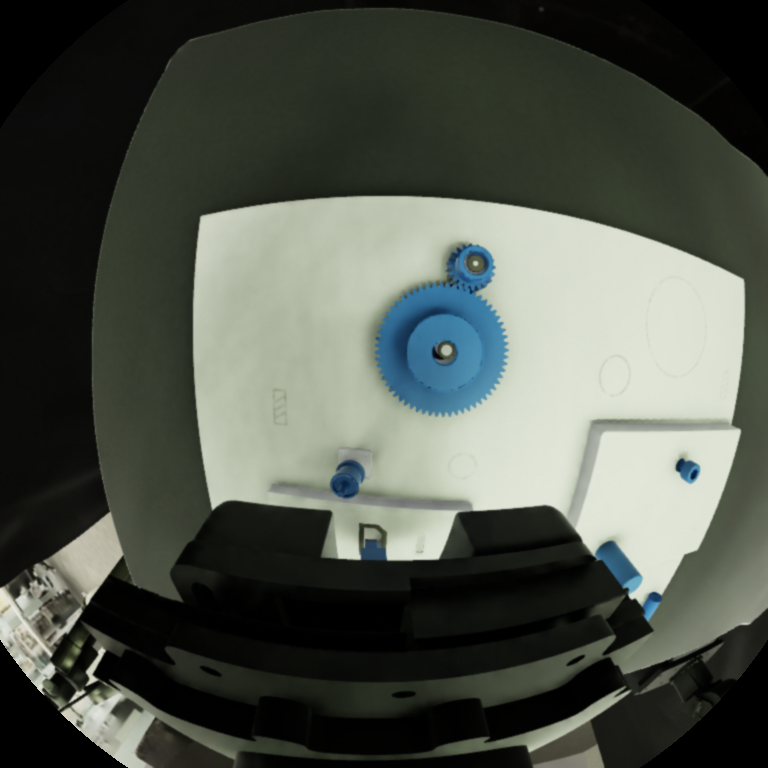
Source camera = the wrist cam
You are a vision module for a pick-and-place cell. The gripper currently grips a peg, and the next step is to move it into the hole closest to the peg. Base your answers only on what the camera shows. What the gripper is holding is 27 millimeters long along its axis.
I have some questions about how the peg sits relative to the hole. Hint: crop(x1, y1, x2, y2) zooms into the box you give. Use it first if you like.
crop(330, 480, 430, 580)
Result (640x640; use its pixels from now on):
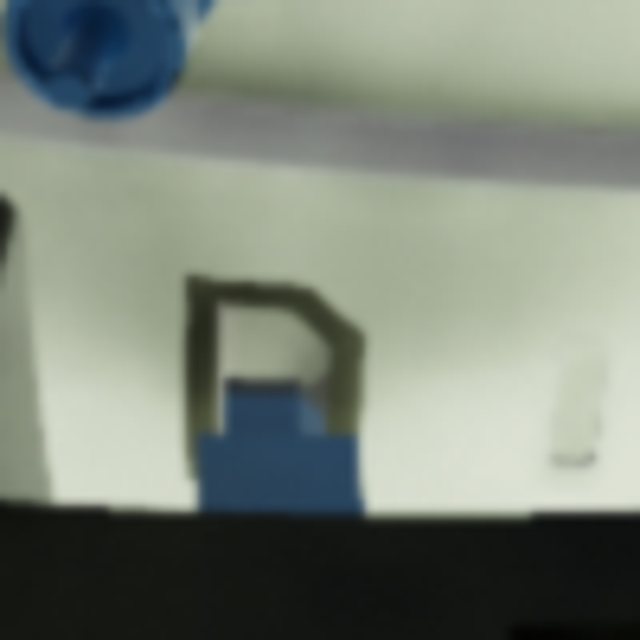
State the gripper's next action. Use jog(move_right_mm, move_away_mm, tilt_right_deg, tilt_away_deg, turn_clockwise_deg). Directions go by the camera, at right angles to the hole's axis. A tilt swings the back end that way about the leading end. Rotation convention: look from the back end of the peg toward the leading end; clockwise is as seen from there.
jog(-1.1, 3.4, -8, 3, 0)
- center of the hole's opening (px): (272, 390)
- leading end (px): (272, 456)
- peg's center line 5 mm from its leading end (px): (272, 493)
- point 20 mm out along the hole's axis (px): (241, 536)
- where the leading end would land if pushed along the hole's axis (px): (290, 364)
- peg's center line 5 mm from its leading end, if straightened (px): (264, 494)
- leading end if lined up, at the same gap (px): (252, 482)
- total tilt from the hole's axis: 8°
